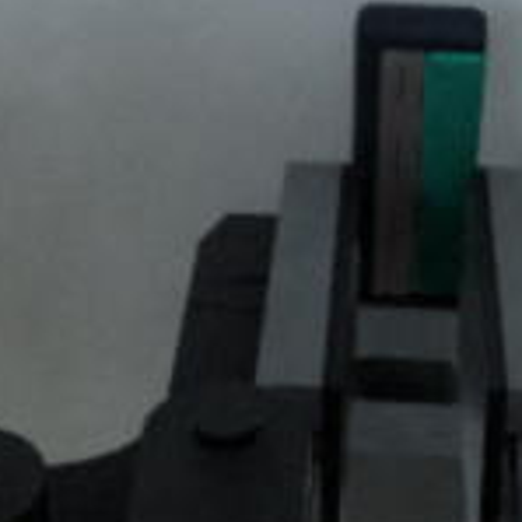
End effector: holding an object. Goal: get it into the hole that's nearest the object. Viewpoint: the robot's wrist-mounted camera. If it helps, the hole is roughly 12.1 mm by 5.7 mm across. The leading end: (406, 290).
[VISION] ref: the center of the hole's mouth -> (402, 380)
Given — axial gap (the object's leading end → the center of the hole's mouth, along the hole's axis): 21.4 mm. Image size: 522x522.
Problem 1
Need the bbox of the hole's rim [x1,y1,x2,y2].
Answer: [345, 356, 460, 405]
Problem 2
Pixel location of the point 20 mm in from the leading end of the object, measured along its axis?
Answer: (414, 159)
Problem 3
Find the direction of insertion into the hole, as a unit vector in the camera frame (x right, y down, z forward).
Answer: [-0.02, 0.68, 0.73]
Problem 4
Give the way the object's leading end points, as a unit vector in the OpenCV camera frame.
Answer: [-0.04, 0.67, 0.74]
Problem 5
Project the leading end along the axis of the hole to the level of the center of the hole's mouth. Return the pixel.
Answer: (403, 413)
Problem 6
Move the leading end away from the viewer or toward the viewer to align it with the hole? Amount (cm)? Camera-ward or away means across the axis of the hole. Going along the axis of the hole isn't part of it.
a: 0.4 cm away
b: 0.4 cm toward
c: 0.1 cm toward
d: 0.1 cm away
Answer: a
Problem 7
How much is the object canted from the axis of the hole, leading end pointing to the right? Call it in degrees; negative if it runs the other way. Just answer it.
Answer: -1.0
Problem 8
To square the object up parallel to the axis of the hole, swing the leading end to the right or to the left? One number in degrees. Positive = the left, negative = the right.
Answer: -1.0
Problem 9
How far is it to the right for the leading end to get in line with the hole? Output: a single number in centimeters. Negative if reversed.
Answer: 0.0
